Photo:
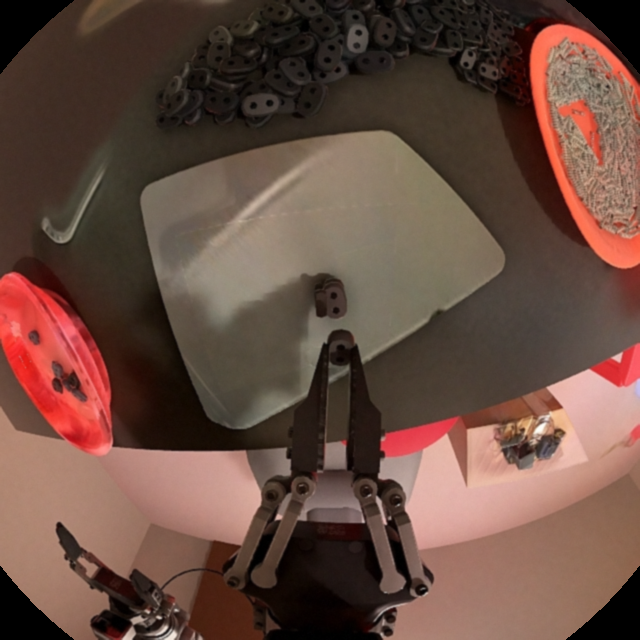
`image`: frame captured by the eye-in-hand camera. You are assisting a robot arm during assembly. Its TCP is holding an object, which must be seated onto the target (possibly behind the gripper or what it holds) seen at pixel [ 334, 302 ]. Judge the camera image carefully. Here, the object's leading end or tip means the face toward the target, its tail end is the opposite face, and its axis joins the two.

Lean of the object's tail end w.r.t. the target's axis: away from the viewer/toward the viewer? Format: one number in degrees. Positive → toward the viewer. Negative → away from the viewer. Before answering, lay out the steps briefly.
If it were straight, the object would be seen about 28° from end-on
It's seen about 47° from end-on
Its tail end leans 47 - 28 = 19° away from the viewer, so its leading end points toward the viewer
Answer: -19

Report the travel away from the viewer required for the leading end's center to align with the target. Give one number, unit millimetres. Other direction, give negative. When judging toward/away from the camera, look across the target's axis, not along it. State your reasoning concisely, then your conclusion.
Leading end at (340, 342), target at (334, 302)
Gap along the axis ≈ 25.2 mm
Pushed straight on, it lands at (340, 322)
Its miss has a component of 19.7 px away from the viewer
Scale that way ≈ 1.62 px/mm
Offset = 19.7 / 1.62 = 12.2 mm
Answer: -12.2

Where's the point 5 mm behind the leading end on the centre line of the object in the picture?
(340, 350)

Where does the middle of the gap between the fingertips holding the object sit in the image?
(340, 341)

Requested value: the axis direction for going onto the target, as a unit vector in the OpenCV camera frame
[0.06, -0.39, 0.92]

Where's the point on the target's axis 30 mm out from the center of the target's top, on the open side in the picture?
(334, 324)

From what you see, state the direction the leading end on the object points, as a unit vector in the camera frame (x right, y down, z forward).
[0.07, -0.67, 0.74]

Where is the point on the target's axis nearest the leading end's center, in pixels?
(334, 320)

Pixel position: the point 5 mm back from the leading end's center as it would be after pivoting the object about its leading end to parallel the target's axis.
(340, 347)

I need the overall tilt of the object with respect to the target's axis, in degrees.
19
